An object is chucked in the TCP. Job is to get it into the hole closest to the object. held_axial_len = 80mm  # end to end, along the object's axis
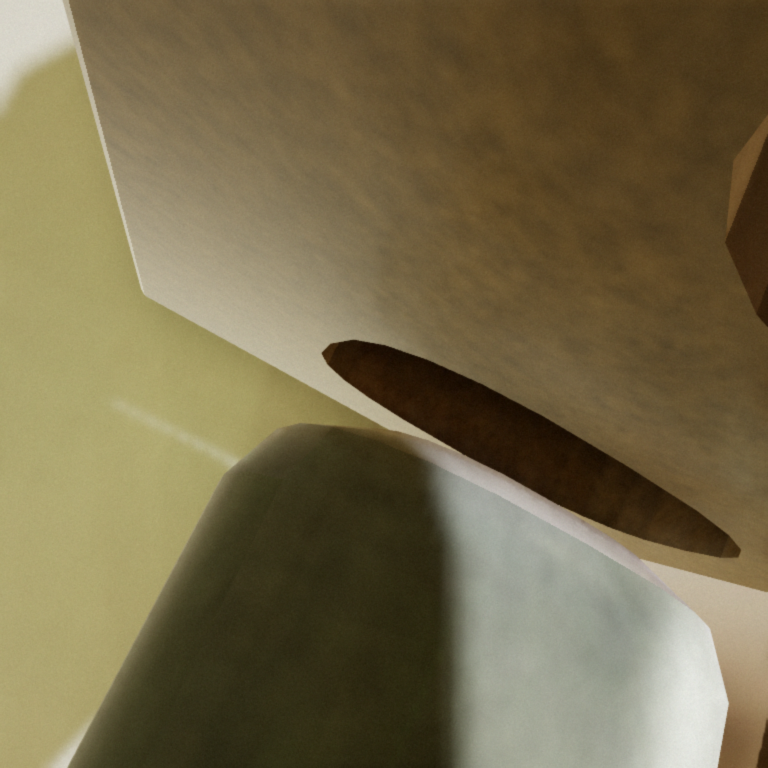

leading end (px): x=495, y=510
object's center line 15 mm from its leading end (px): x=436, y=680
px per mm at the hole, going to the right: 9.9
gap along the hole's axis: 7.1 mm
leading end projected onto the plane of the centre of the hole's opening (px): x=526, y=439
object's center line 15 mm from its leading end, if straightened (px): x=424, y=672
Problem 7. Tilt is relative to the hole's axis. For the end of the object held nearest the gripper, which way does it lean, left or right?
right
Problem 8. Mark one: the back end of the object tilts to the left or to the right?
right
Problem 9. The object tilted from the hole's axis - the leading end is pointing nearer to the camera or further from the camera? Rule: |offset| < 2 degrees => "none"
further
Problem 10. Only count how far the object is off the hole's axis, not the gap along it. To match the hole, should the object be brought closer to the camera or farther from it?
Farther
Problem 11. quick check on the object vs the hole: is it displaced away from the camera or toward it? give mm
toward the camera, 7.8 mm
